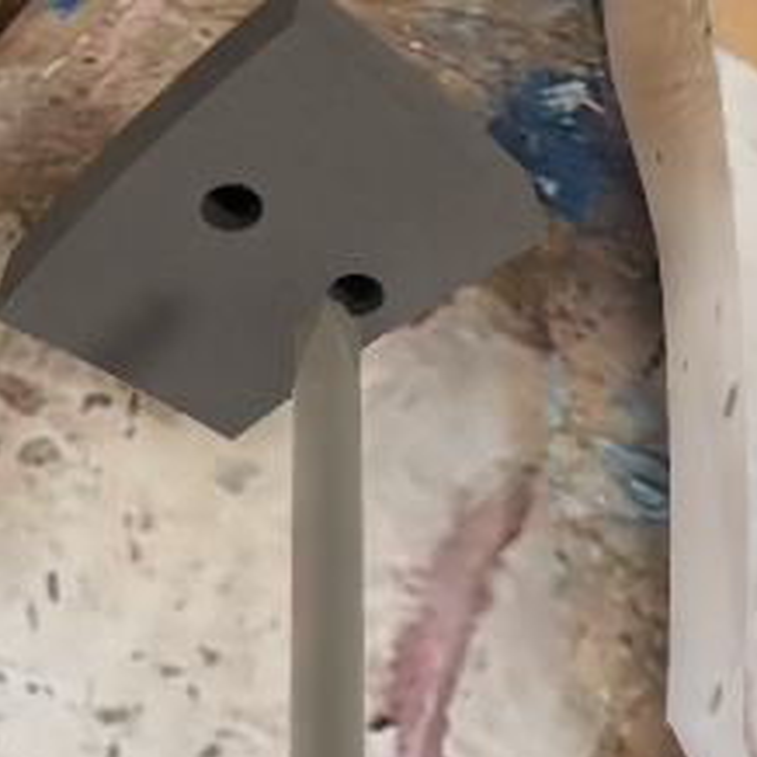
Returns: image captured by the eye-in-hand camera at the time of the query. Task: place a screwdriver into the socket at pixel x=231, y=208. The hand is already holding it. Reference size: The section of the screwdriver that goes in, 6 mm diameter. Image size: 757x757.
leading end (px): (327, 302)
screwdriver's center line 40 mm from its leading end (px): (326, 691)
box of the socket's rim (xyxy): [199, 184, 263, 231]
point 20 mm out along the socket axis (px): (220, 310)
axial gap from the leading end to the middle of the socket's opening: 20.4 mm
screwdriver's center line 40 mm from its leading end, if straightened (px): (332, 636)
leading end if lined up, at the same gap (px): (220, 312)
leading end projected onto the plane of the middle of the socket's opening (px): (326, 199)
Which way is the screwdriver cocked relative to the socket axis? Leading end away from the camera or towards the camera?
towards
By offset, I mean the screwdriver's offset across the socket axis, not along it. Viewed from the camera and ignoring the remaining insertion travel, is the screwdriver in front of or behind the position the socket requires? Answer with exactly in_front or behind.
in_front
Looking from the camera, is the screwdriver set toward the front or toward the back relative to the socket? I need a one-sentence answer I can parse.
It is set toward the front.
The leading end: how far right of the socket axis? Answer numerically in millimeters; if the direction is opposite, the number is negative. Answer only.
9.7
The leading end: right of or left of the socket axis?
right
